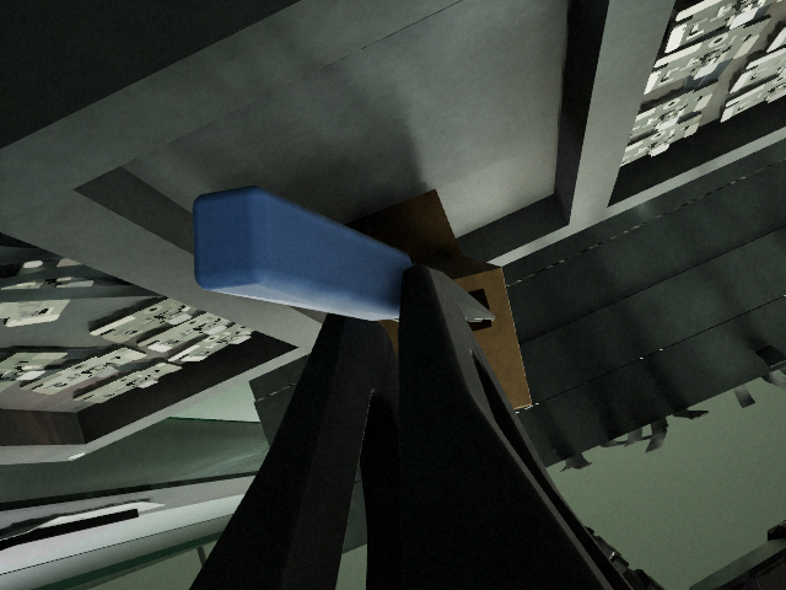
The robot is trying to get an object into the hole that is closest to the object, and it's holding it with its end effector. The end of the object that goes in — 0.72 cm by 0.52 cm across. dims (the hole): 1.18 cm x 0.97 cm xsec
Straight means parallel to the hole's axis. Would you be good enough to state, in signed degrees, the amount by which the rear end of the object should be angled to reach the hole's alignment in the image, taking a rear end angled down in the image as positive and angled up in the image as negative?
+11°
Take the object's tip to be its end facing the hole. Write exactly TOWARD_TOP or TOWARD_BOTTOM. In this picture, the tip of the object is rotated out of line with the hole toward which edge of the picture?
TOWARD_BOTTOM
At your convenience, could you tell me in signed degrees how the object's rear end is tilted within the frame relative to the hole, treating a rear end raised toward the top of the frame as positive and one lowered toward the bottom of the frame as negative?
+11°
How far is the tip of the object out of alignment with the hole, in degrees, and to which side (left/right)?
26 degrees, right
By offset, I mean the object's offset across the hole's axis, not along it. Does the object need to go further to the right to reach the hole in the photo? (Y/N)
N
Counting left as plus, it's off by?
-4 mm
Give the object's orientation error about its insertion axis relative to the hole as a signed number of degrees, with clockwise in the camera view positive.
8°
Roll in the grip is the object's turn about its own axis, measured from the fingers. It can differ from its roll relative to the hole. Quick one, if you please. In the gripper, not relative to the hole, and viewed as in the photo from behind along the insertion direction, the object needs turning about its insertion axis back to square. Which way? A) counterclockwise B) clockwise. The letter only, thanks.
A
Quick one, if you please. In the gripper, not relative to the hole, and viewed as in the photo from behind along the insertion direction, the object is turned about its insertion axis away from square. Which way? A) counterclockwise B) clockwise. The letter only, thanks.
B
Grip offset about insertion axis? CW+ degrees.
+16°
